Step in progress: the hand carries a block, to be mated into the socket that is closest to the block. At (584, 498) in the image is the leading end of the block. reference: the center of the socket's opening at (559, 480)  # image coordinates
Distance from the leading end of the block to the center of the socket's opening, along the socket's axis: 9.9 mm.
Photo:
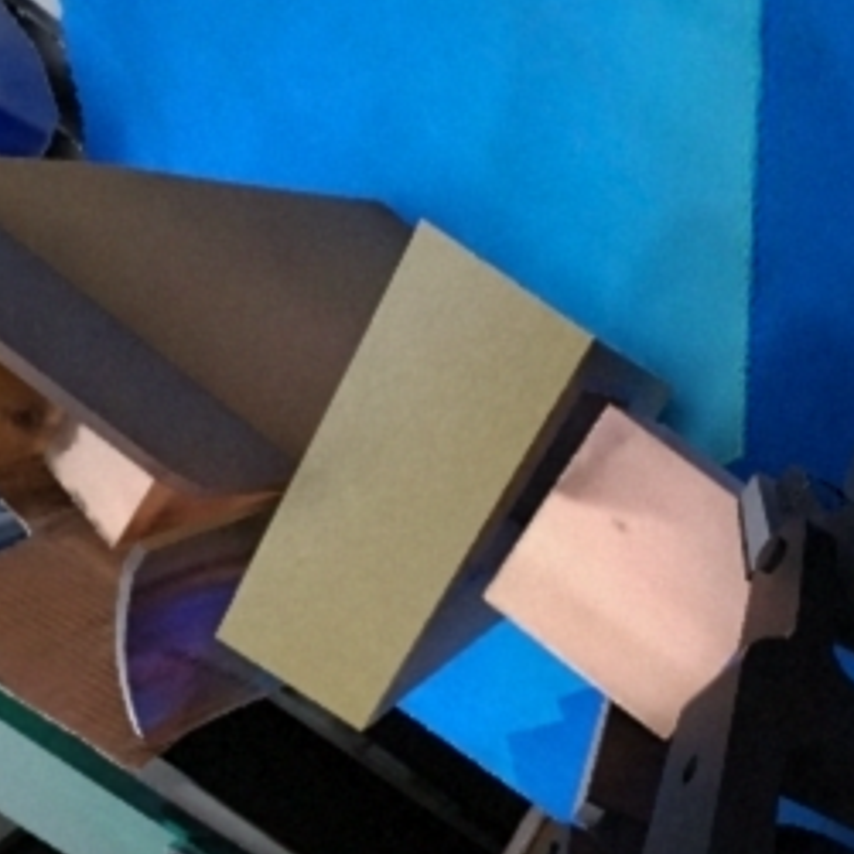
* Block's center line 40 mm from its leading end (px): (716, 598)
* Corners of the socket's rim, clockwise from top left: (582, 390), (630, 401), (543, 541), (467, 583)
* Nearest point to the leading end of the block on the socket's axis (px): (591, 502)
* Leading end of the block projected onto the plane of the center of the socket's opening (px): (550, 475)
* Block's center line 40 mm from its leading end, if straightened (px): (720, 590)

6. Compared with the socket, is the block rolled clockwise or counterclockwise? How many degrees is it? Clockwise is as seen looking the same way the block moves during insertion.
Clockwise, 1°

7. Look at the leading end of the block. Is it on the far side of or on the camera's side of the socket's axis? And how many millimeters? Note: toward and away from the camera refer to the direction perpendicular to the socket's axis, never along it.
Unclear from this view: probably between 14.0 mm to the camera's side and 3.0 mm to the far side. I'd look again from closer, or from another side.

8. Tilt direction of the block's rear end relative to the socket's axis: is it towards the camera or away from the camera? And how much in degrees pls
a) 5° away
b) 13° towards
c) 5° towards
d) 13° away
c

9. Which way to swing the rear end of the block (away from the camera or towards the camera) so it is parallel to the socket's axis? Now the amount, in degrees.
Away, 5°

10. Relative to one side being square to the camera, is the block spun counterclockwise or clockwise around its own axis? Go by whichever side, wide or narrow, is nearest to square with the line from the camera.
Counterclockwise

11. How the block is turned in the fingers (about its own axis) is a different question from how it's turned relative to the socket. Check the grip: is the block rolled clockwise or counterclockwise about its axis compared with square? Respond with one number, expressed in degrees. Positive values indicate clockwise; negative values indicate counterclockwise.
10
